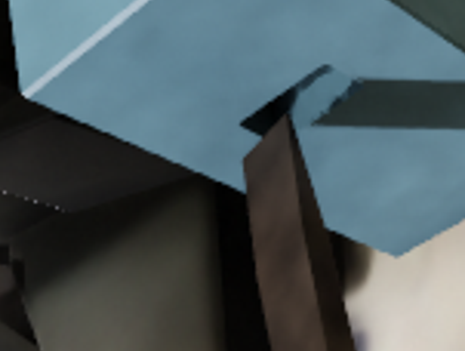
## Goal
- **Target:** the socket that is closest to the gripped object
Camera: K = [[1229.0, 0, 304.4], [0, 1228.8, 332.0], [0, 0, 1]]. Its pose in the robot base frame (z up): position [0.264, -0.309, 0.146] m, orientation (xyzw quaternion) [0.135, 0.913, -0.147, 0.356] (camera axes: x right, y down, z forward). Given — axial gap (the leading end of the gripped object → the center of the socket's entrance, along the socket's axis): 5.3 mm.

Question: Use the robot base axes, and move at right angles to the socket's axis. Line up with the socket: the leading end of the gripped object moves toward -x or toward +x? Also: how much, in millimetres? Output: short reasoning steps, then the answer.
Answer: Move to the right ≈ 5.0 mm, along [-0.79, -0.06, -0.62]
Move further from the camera ≈ 3.1 mm, along [0.61, 0.05, -0.79]
x: 5.0 × -0.79 + 3.1 × 0.61 = -2.1 mm
Final answer: 2.1 mm -x
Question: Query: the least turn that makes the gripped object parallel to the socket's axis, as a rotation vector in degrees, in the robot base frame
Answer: [0, 0, 0]
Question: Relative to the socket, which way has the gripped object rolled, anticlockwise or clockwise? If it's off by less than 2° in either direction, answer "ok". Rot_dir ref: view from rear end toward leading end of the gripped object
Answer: Anticlockwise
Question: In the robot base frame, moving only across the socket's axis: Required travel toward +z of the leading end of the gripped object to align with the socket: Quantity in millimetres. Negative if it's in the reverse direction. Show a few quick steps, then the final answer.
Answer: Move to the right ≈ 5.0 mm, along [-0.79, -0.06, -0.62]
Move further from the camera ≈ 3.1 mm, along [0.61, 0.05, -0.79]
z: 5.0 × -0.62 + 3.1 × -0.79 = -5.5 mm
Final answer: -5.5
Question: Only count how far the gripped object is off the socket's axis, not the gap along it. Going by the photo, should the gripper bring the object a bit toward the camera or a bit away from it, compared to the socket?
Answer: A bit away from the camera, 3.1 mm.
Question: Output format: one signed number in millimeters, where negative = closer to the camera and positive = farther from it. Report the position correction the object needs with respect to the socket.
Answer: 3.1
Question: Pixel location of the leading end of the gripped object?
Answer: (265, 137)
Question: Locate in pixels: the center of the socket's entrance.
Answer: (301, 105)
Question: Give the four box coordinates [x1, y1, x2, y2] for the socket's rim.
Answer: [236, 62, 366, 144]
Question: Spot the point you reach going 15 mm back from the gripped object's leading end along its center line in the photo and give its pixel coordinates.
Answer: (290, 247)
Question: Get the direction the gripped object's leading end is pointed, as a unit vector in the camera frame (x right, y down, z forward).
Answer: [-0.20, -0.89, 0.40]
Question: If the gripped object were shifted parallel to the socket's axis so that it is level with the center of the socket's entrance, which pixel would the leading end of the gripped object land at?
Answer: (257, 100)
